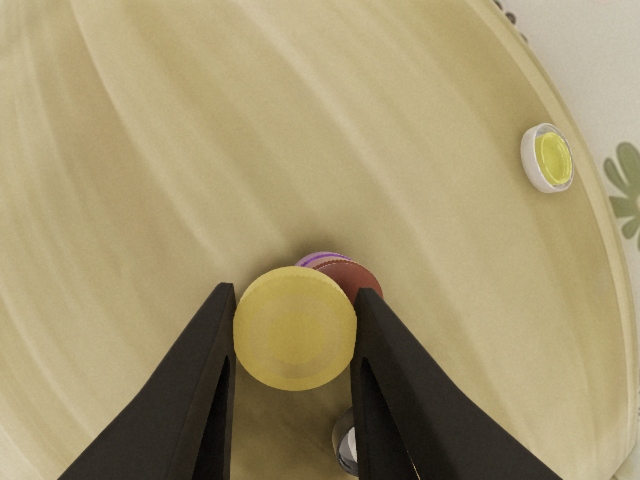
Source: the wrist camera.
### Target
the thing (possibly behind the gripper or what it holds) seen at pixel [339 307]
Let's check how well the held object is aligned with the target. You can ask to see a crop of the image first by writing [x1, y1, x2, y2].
[110, 130, 450, 470]
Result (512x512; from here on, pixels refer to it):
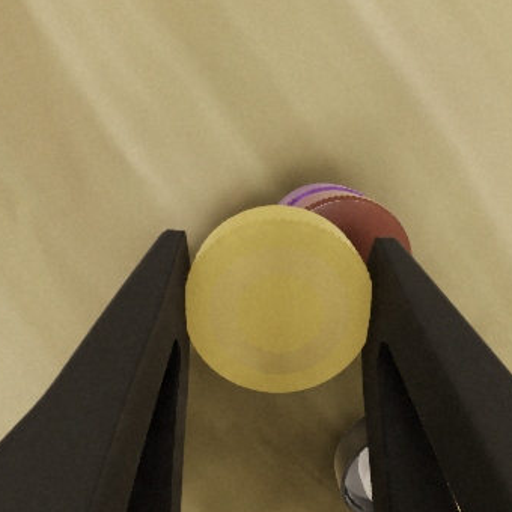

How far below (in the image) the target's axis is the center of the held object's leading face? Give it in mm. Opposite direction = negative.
0.4

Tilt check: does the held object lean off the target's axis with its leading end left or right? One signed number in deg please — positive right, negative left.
0

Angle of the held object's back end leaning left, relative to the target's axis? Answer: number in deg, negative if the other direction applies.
0

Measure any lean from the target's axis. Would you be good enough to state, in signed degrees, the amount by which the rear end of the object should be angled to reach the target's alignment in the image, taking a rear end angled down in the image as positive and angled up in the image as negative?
-6°

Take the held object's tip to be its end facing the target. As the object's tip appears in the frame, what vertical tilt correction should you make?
Tip tilted down

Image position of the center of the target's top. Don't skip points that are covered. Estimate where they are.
[345, 266]

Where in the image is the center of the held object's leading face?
[277, 289]

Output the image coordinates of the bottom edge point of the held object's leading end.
[278, 364]

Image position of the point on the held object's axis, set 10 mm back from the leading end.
[280, 314]

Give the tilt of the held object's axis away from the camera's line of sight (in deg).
22°

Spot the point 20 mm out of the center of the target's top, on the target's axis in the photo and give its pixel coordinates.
[369, 293]

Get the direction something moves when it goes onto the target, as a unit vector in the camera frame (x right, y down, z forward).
[-0.13, 0.00, 0.99]

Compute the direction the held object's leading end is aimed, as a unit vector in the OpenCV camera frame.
[-0.12, -0.11, 0.99]

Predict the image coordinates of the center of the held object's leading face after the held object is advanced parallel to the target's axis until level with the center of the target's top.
[274, 270]

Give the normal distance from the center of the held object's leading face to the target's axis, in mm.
14.4 mm
